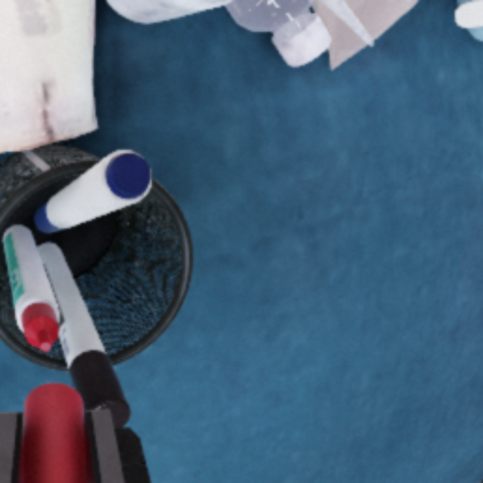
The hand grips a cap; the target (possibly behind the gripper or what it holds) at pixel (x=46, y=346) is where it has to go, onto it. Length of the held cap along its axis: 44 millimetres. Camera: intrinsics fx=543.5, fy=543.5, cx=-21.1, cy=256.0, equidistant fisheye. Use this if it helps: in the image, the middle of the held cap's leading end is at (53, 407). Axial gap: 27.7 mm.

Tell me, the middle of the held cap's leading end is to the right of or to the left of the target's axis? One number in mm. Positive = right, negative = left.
-3.4
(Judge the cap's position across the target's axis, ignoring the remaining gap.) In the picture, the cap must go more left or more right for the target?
More right
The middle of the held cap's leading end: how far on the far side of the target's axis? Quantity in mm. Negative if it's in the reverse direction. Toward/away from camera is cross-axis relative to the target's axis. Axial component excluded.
4.7
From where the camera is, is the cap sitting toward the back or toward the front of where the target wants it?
back
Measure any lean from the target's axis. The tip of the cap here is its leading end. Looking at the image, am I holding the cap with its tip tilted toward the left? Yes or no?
No
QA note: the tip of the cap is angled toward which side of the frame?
Right
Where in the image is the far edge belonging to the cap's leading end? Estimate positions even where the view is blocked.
(60, 429)
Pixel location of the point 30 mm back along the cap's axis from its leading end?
(55, 476)
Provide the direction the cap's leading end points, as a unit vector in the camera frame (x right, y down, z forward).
[0.10, -0.35, 0.93]
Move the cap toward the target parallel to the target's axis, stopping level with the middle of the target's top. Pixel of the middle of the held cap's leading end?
(40, 361)
